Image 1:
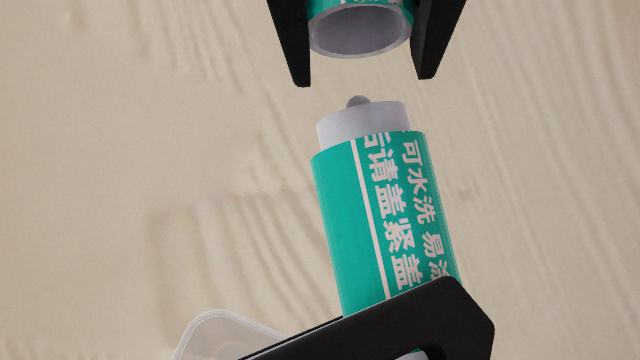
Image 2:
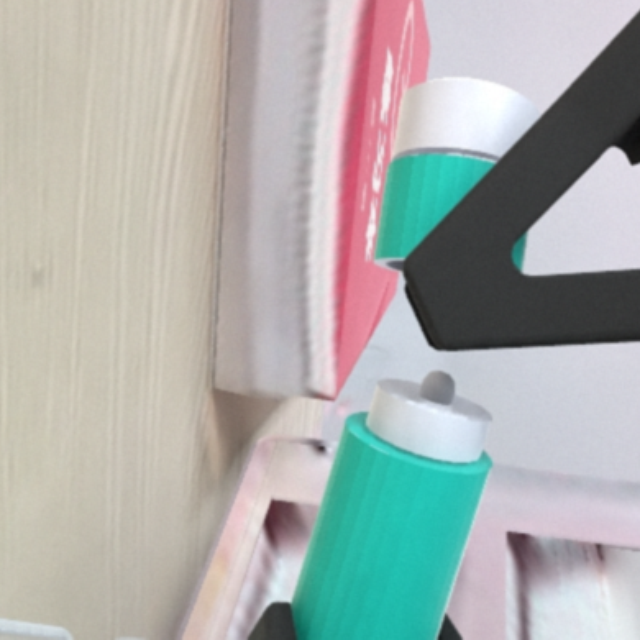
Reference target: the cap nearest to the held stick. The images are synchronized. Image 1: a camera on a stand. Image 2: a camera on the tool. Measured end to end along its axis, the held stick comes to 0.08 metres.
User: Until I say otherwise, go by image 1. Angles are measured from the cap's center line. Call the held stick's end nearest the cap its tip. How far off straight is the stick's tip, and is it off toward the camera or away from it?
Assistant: 9°, toward the camera
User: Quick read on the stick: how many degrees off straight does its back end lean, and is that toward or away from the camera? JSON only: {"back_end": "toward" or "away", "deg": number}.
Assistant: {"back_end": "away", "deg": 9}
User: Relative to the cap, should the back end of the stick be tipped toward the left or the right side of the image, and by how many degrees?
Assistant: Toward the left side, 6 degrees
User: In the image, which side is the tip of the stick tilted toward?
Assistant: Left
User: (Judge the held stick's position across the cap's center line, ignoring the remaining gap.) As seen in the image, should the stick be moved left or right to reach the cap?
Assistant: Right
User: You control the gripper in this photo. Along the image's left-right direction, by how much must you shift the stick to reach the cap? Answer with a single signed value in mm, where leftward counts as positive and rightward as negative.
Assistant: -2.1 mm
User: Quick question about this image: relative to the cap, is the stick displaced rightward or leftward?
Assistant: It's displaced leftward.
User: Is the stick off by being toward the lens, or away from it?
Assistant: Toward the lens, 1.7 mm.
